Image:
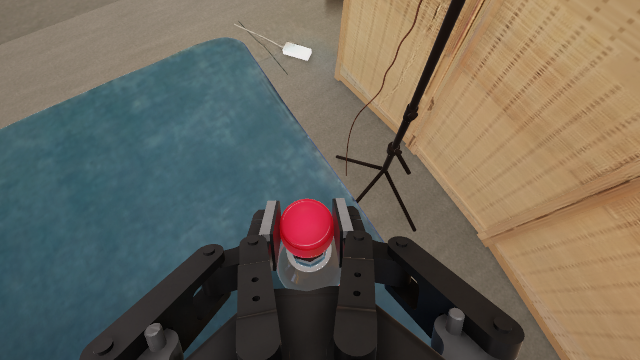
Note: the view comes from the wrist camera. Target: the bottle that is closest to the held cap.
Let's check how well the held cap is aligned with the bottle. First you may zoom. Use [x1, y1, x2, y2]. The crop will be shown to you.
[250, 180, 350, 280]
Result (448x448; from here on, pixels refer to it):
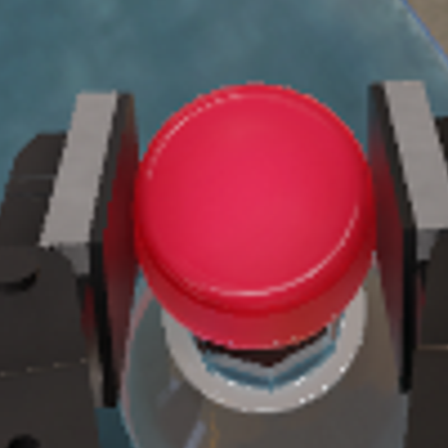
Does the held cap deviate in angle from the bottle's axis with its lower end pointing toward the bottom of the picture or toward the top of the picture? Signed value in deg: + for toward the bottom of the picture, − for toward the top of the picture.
2
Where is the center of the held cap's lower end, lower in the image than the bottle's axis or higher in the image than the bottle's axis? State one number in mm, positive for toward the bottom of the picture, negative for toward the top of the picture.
-4
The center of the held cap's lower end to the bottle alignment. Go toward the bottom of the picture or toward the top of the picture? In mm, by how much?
4 mm down
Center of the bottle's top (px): (260, 285)
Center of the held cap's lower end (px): (256, 229)
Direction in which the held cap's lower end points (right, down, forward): [-0.02, 0.42, 0.91]
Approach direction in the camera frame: [0.00, 0.40, 0.92]
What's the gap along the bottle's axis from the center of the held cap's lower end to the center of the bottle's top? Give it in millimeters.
Can't tell exactly from nearly end-on: about 14 to 35 mm. A look from the side would help.
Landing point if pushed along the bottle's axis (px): (261, 259)
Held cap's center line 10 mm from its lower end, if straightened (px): (253, 210)
